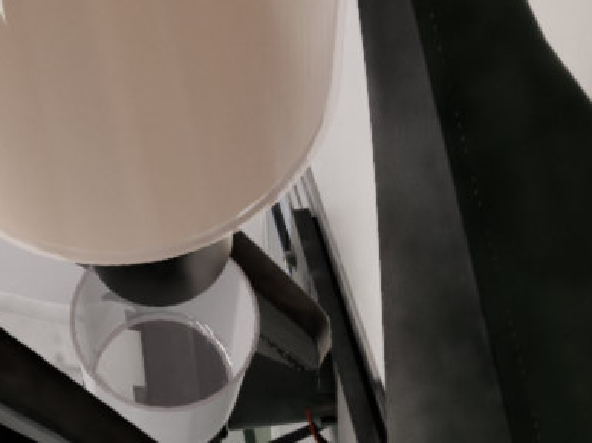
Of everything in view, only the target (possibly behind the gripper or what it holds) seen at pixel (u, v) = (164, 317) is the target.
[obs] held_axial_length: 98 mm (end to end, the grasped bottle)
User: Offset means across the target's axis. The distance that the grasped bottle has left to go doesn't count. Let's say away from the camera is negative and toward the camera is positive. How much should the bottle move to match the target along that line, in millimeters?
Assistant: +4.6 mm
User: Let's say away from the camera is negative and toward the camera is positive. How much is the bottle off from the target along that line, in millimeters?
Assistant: -4.6 mm
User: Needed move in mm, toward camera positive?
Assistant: 4.6 mm
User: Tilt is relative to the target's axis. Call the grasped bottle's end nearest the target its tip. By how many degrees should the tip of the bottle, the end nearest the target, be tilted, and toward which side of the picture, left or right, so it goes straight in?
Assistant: 6° to the left
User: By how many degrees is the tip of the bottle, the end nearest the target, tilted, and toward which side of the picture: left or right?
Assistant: 6° to the right
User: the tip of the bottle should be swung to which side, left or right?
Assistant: left
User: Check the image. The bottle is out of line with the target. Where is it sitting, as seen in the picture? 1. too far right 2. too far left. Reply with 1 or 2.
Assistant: 2
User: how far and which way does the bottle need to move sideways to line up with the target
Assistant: 0.8 mm right
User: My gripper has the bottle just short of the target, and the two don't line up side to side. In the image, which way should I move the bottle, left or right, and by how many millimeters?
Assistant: Right, 0.8 mm
